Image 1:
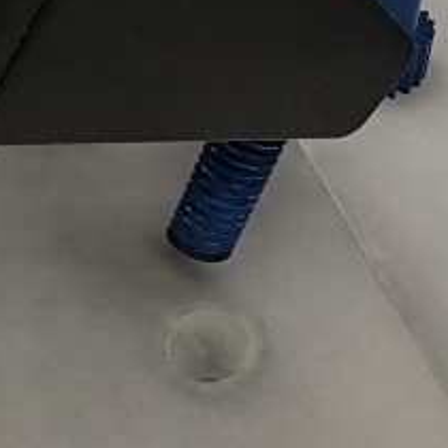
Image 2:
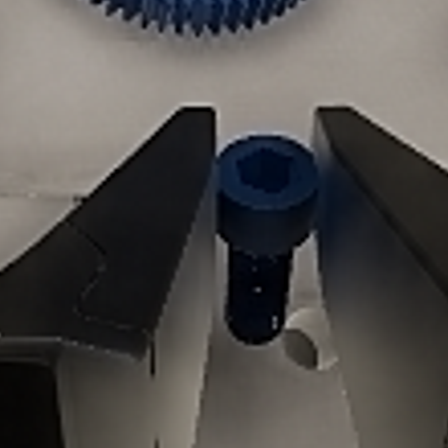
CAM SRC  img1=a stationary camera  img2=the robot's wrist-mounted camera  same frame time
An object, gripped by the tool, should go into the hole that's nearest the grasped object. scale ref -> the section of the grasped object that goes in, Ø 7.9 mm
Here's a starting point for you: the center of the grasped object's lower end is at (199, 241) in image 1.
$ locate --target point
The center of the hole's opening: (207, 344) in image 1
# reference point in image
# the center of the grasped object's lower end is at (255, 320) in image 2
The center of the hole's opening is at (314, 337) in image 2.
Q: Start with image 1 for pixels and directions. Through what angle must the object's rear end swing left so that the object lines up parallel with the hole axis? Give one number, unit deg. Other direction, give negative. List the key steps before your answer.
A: Leading end at (199, 241)
10 mm back along its center line: (232, 169)
If it were straight, that would be at (198, 177)
The difference has a component of 34.8 px right
At about 9.35 px/mm, that's 34.8 / 9.35 = 3.7 mm
Its rear end leans asin(3.7 / 10) = 22° that way, so its leading end points left
Answer: 22

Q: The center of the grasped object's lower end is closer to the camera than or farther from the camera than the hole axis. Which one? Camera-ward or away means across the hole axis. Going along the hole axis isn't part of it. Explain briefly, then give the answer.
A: Image 1: leading end at (199, 241), hole at (207, 344)
Image 2: leading end at (255, 320), hole at (314, 337)
Let g be the gap along the axis, d the offset away from image 1's camera, and s the offset to the right in image 1
s ≈ -0.8 mm
In image 1 it looks 11.3 mm out along the axis: 0.57 g + 0.82 d + 0.01 s = 11.3
In image 2 it looks -4.8 mm out along the axis: 0.35 g - 0.64 d + 0.68 s = -4.8
Solving: g = 5.7 mm, d = 9.8 mm
Answer: farther

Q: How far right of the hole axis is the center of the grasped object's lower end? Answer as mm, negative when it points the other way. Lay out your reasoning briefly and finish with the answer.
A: Leading end at (199, 241), hole at (207, 344)
Gap along the axis ≈ 5.8 mm
Pushed straight in, it lands at (199, 274)
Its miss has a component of 7.3 px left
Scale that way ≈ 8.76 px/mm
Offset = 7.3 / 8.76 = 0.8 mm
Answer: -0.8

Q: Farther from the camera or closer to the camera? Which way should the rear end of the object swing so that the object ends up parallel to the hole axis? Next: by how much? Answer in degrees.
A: closer, 13 deg
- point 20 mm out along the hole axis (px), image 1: (206, 215)
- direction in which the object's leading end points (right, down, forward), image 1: [-0.36, 0.83, 0.42]
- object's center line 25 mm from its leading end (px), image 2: (265, 187)
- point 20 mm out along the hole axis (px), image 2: (360, 301)
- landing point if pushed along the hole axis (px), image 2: (245, 330)

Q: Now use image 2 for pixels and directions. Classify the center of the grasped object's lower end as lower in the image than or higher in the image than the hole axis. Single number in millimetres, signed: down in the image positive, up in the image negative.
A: -1.0

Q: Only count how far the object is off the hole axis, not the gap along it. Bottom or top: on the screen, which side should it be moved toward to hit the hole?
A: bottom
